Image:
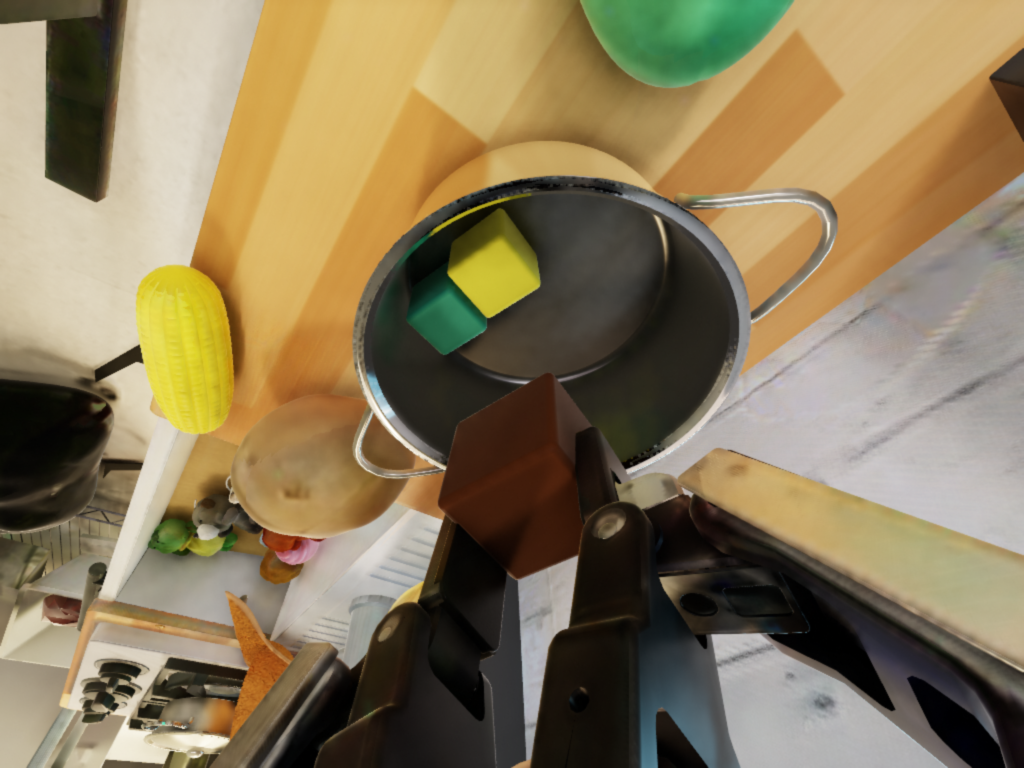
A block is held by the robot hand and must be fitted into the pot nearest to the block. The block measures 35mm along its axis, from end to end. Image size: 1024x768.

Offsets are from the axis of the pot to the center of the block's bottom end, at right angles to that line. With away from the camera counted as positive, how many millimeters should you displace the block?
-4.8 mm
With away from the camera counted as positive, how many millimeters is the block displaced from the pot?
4.8 mm
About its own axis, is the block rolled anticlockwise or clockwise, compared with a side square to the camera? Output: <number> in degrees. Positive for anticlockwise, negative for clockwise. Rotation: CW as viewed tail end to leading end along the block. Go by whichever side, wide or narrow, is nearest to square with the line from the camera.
34
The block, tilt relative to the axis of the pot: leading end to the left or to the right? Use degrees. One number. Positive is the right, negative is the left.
2
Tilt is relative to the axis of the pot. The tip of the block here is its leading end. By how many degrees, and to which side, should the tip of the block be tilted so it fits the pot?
2° to the left
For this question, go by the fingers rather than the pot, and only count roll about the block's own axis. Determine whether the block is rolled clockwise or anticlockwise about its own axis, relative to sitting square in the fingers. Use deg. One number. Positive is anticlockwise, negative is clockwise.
2
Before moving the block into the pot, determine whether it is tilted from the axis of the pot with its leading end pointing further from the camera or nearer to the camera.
further
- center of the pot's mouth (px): (549, 377)
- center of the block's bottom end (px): (533, 435)
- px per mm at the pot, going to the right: 3.0
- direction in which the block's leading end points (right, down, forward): [0.04, -0.51, 0.86]
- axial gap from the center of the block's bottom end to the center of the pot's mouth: 21.2 mm
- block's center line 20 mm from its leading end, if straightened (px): (536, 489)
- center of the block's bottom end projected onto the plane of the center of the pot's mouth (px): (530, 389)
